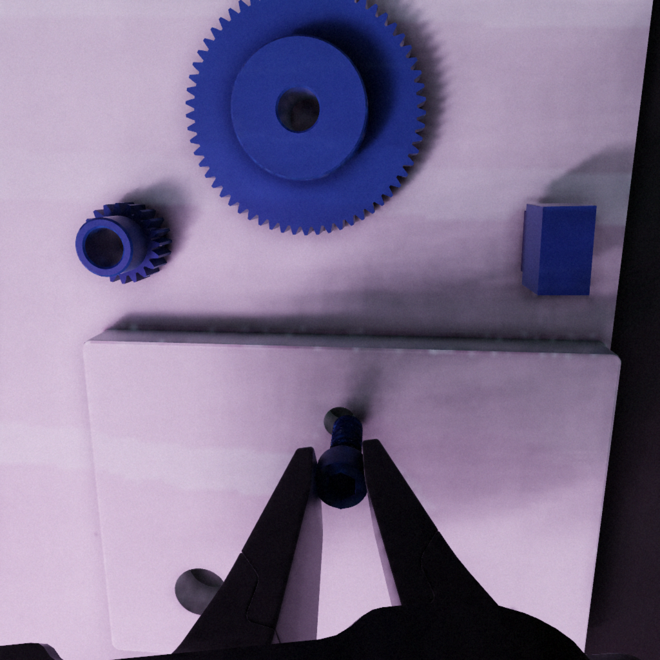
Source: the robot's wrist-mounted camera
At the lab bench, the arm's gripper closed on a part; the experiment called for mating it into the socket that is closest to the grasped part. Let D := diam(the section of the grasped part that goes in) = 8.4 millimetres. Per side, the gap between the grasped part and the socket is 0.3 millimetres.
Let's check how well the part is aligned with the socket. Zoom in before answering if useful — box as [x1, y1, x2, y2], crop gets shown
[310, 380, 410, 480]
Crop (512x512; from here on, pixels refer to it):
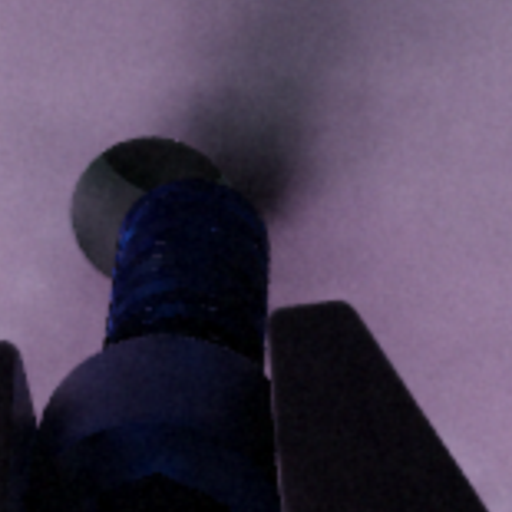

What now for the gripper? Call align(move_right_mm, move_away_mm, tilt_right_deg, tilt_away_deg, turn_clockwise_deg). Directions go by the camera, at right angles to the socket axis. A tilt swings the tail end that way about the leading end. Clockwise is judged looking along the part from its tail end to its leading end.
align(-2.4, 0.1, -1, -5, 0)

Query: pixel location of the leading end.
[193, 241]

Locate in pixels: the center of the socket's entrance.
[153, 215]

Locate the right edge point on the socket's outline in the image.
[234, 228]

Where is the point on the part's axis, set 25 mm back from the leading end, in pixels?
[164, 496]

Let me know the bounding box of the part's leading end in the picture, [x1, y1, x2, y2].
[117, 172, 270, 308]

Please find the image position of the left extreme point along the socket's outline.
[73, 201]

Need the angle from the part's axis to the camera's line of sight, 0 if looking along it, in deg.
28°

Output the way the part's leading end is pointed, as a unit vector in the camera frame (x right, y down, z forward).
[0.08, -0.32, 0.94]

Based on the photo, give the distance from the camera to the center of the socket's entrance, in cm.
16.9 cm

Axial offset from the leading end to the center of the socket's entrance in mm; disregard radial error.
2.9 mm

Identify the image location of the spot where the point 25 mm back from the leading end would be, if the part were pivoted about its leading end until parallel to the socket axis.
[164, 454]

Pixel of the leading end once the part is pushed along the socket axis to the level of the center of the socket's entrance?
[196, 220]
